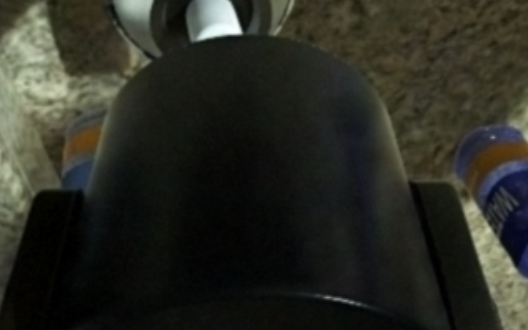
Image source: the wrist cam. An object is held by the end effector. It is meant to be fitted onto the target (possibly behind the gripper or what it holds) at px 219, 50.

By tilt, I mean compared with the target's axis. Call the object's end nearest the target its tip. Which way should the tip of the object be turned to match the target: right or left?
Left
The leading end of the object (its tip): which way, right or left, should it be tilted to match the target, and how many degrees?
Left, 10°
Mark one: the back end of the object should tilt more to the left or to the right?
right
